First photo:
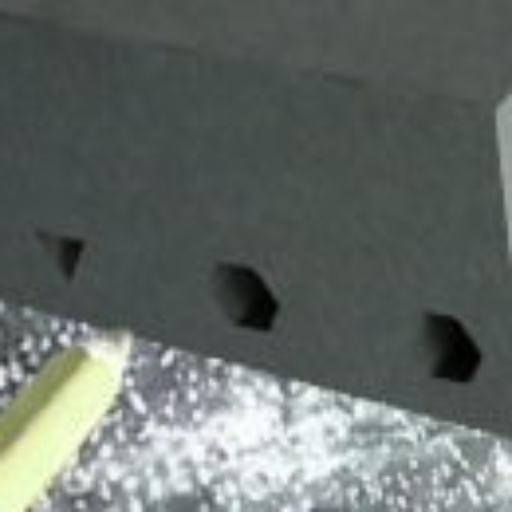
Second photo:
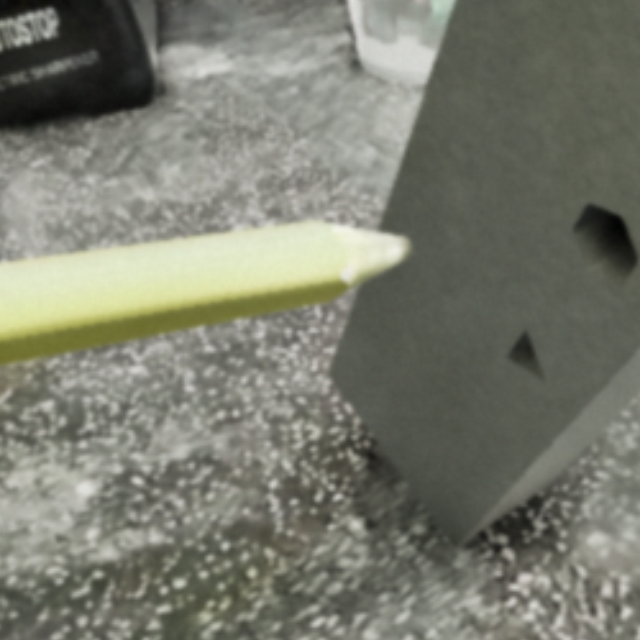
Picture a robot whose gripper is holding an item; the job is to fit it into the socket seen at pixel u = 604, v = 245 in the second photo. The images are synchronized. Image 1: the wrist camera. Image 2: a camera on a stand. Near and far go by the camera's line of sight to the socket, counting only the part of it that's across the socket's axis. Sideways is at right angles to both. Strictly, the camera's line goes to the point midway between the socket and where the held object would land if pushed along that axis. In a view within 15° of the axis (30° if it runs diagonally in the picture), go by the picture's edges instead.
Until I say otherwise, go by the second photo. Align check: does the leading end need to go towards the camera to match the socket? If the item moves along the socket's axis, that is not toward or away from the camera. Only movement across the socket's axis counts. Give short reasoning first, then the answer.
The second photo: leading end at (407, 247), socket at (604, 245)
The first photo: leading end at (123, 333), socket at (243, 296)
Let g be the gap along the axis, d the offset away from the second photo's camera, and s the offset downward in the second photo
s ≈ -10.1 mm
In the second photo it looks 18.6 mm out along the axis: 0.77 g + 0.64 d + 0.03 s = 18.6
In the first photo it looks -6.5 mm across the axis (right is positive): -0.93 d + 0.38 s = -6.5
Solving: g = 22.2 mm, d = 2.9 mm
Final answer: yes
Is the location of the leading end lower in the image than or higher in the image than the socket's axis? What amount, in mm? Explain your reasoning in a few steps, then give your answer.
Leading end at (407, 247), socket at (604, 245)
Gap along the axis ≈ 22.3 mm
Pushed straight in, it lands at (553, 174)
Its miss has a component of 86.6 px up in the image
Scale that way ≈ 8.59 px/mm
Offset = 86.6 / 8.59 = 10.1 mm
Final answer: higher, 10.1 mm
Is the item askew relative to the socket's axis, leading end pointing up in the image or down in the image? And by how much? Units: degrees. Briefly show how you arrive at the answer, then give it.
Leading end at (407, 247)
30 mm back along its center line: (149, 289)
If it were straight, that would be at (165, 367)
The difference has a component of 72.6 px up in the image
At about 10.99 px/mm, that's 72.6 / 10.99 = 6.6 mm
Its back end leans asin(6.6 / 30) = 13° that way, so its leading end points down in the image
Final answer: down, 13°
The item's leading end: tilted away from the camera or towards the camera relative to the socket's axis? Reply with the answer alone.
away
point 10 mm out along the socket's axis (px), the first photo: (196, 344)
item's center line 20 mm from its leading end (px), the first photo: (44, 424)
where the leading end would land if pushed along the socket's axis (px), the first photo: (235, 225)
